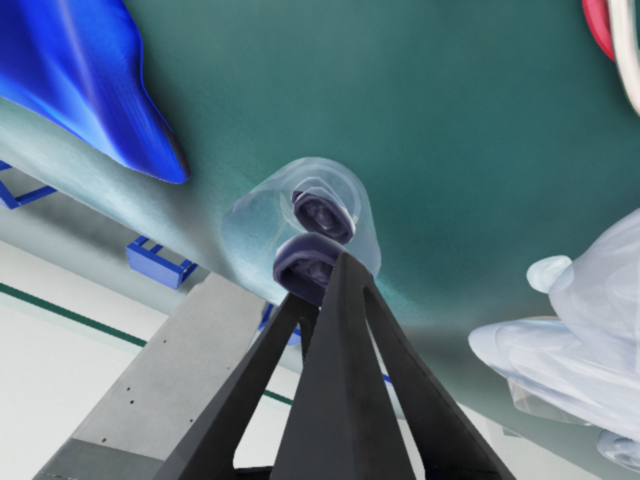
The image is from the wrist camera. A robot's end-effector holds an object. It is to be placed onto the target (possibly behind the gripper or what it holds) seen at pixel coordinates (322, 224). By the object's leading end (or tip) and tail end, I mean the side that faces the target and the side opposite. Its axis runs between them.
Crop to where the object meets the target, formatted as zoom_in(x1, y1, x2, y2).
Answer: zoom_in(260, 90, 520, 350)
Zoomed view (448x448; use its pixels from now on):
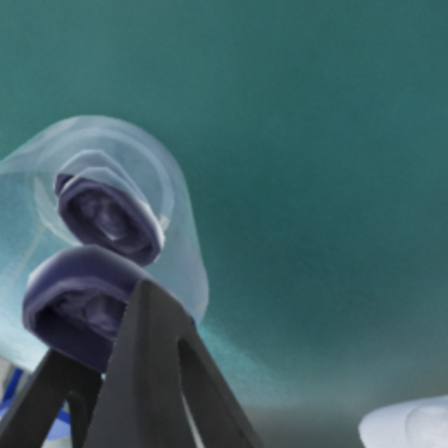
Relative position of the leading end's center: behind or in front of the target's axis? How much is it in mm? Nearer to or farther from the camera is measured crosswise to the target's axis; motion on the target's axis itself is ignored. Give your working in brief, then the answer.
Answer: Leading end at (114, 302), target at (108, 232)
Gap along the axis ≈ 47.0 mm
Pushed straight on, it lands at (140, 209)
Its miss has a component of 31.9 px toward the viewer
Scale that way ≈ 1.95 px/mm
Offset = 31.9 / 1.95 = 16.4 mm
Answer: In front, 16.4 mm
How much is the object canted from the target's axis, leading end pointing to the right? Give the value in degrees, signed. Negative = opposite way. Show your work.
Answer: Leading end at (114, 302)
10 mm back along its center line: (114, 331)
If it were straight, that would be at (106, 330)
The difference has a component of 7.6 px to the right
At about 3.77 px/mm, that's 7.6 / 3.77 = 2.0 mm
Its tail end leans asin(2.0 / 10) = 12° that way, so its leading end points to the left
Answer: -12
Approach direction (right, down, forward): [0.24, -0.67, 0.70]
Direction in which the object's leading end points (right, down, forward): [0.03, -0.69, 0.72]
